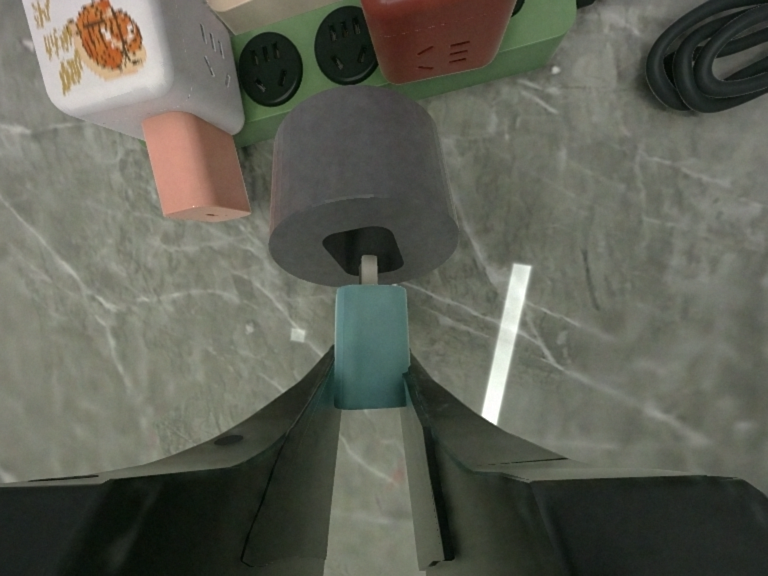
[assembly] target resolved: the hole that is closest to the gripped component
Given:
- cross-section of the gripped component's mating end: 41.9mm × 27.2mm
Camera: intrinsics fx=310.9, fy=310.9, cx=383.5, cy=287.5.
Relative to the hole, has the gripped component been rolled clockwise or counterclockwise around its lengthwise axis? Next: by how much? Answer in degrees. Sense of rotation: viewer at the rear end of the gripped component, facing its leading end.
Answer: Clockwise, 22°

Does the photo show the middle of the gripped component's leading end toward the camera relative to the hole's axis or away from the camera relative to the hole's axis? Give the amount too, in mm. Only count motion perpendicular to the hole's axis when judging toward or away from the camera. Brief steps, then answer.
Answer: Leading end at (367, 260), hole at (366, 254)
Gap along the axis ≈ 2.7 mm
Pushed straight in, it lands at (367, 254)
Its miss has a component of 0.2 px toward the camera
Scale that way ≈ 1.05 px/mm
Offset = 0.2 / 1.05 = 0.2 mm
Answer: Toward, 0.2 mm

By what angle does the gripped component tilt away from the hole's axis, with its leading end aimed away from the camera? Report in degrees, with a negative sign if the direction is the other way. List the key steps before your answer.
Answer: If it were straight, the gripped component would be seen about 64° from end-on
It's seen about 72° from end-on
Its rear end leans 72 - 64 = 8° away from the camera, so its leading end points toward the camera
Answer: -8

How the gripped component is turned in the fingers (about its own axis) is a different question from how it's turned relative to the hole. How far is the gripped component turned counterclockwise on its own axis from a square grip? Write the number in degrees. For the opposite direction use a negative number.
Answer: -8

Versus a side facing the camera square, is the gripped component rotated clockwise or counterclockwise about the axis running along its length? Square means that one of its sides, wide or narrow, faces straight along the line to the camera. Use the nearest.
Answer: Clockwise

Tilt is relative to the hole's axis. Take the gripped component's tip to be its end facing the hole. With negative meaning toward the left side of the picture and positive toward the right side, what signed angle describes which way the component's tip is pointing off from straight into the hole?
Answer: +3°

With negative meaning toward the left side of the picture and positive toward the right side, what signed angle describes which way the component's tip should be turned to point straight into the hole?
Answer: -3°
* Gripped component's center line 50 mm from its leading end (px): (368, 379)
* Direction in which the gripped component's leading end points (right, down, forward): [-0.02, -0.97, 0.23]
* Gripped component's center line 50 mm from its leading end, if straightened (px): (376, 378)
